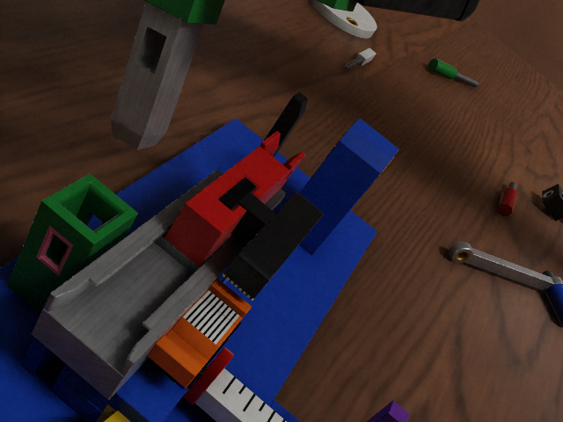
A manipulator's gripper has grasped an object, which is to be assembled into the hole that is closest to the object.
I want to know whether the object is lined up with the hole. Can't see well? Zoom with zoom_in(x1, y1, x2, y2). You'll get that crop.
zoom_in(0, 0, 320, 320)
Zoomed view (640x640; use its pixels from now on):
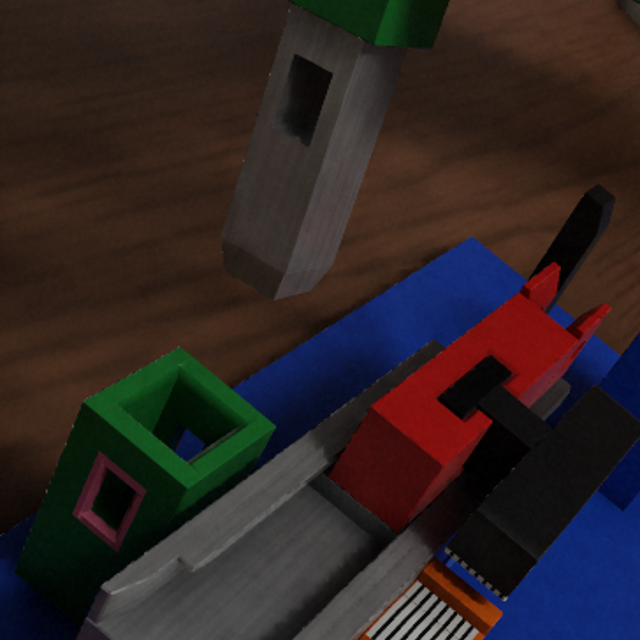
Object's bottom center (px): (267, 281)
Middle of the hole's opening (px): (184, 413)
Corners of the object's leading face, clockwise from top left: (219, 270), (261, 261), (313, 292), (274, 302)
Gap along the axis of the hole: 30.0 mm
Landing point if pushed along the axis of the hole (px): (209, 399)
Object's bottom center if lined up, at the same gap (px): (241, 293)

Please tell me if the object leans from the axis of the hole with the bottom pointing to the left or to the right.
Right

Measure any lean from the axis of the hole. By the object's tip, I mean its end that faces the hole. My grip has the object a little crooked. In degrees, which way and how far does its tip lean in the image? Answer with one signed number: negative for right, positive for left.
-7°

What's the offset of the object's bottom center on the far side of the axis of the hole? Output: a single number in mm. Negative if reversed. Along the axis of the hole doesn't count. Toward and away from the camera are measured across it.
6.2

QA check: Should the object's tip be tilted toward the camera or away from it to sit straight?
The tip should be tilted 14° away from the camera.

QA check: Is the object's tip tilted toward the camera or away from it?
The tip is tilted 14° toward the camera.

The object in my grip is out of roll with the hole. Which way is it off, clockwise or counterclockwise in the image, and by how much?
Clockwise, by 5°.

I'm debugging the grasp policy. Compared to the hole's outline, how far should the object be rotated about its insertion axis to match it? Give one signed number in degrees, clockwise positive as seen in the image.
-5°

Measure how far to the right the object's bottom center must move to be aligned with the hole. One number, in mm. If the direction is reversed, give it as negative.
-3.0

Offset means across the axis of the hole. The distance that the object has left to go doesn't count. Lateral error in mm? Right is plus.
3.0 mm
